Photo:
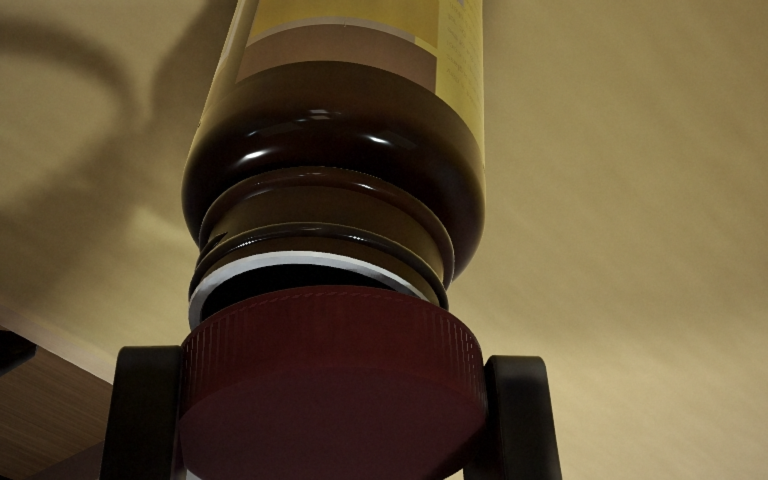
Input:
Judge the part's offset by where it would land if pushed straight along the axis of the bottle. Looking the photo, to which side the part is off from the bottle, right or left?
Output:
Right
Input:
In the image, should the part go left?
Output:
Yes
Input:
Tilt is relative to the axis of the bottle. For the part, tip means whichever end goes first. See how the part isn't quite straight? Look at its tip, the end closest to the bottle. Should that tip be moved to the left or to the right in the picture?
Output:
Right
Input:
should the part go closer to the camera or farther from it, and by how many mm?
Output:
closer to the camera, 2 mm
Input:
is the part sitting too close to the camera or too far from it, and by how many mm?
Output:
too far from the camera, 2 mm
